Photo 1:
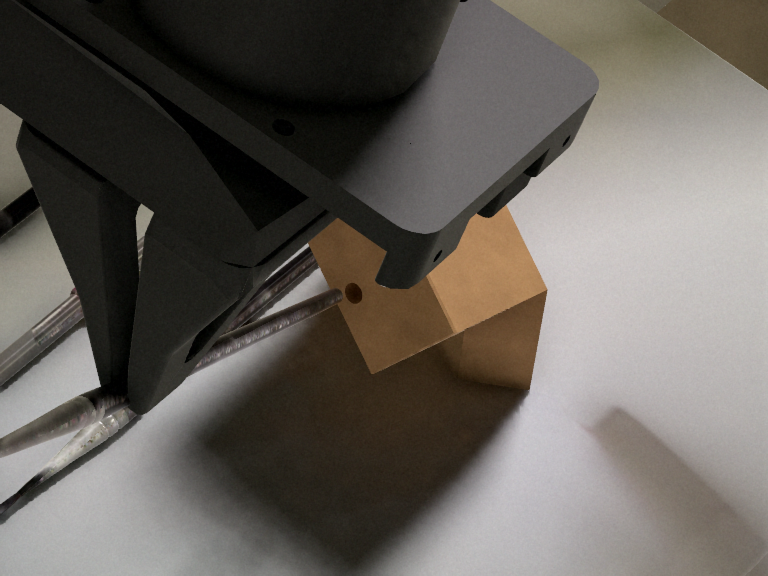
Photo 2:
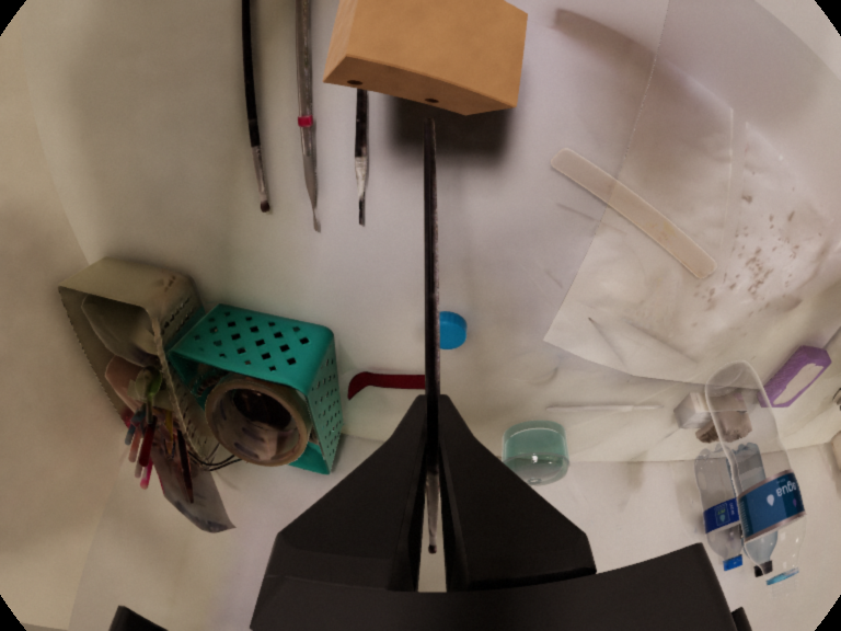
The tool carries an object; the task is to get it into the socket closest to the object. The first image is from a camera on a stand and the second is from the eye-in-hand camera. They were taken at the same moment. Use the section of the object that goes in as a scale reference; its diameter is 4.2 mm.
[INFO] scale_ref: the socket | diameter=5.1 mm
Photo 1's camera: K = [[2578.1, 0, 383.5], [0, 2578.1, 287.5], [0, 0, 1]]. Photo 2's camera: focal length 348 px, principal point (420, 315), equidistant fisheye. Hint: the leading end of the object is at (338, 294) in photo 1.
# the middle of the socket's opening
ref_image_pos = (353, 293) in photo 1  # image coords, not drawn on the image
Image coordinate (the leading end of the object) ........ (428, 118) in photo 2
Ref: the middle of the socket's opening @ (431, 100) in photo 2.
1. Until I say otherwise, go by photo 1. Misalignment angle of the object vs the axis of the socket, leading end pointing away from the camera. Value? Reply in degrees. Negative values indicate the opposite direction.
17

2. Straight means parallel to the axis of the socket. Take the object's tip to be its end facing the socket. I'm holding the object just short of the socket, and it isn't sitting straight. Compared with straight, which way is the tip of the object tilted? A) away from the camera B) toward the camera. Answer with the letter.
A

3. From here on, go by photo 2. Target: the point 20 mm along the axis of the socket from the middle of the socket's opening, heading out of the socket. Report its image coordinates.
(423, 153)

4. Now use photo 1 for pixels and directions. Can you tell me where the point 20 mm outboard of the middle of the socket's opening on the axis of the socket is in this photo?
(300, 316)

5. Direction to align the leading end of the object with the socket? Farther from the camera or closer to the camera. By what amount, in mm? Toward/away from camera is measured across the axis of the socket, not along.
farther, 1.9 mm

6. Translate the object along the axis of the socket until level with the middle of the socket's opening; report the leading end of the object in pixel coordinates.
(357, 286)

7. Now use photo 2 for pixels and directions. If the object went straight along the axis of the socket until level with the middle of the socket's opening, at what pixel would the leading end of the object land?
(431, 99)

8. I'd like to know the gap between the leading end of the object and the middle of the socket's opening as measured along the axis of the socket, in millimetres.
7.3 mm

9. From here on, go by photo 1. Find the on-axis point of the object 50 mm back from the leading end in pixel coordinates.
(247, 335)

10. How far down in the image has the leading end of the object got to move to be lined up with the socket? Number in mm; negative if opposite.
1.1

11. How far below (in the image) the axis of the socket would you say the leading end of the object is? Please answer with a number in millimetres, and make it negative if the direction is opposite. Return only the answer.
-1.1

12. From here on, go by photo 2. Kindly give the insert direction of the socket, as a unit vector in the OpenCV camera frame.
[0.14, -0.93, -0.34]

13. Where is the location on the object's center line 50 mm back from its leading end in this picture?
(431, 260)
